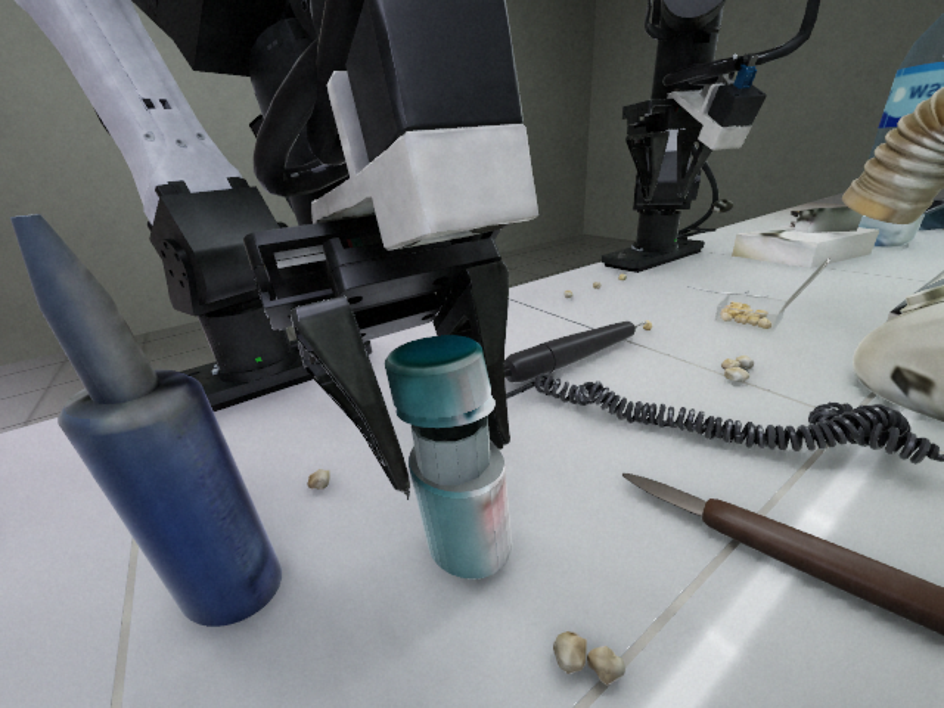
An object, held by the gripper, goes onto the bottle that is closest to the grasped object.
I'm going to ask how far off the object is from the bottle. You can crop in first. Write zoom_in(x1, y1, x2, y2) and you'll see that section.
zoom_in(380, 310, 530, 460)
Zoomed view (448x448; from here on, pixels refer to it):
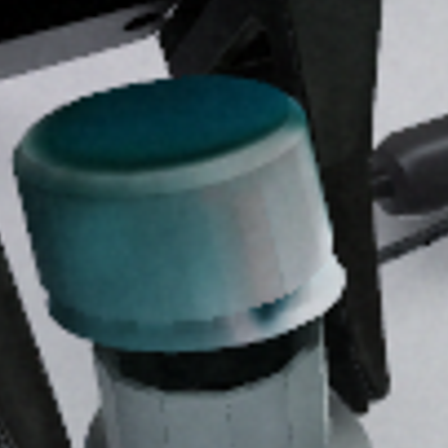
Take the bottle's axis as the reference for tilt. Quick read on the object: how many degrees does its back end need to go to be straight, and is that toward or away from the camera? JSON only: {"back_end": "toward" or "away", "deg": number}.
{"back_end": "toward", "deg": 9}
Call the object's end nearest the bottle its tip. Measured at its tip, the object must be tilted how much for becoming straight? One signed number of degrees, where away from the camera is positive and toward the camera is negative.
+9°
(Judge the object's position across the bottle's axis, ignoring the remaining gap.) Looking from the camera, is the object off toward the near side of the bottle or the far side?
Far side
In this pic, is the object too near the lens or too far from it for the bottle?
Too far
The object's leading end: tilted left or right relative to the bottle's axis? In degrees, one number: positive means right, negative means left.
2
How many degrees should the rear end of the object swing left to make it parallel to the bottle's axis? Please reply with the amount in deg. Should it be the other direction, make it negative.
-2
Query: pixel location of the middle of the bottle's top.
(207, 326)
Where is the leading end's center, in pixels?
(193, 283)
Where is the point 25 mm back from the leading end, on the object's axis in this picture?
(163, 108)
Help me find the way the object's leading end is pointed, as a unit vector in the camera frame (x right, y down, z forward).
[0.13, 0.95, 0.30]
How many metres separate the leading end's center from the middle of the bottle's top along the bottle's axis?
0.004 m
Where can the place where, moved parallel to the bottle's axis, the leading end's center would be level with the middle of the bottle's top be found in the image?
(196, 308)
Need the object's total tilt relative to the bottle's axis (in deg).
10 degrees
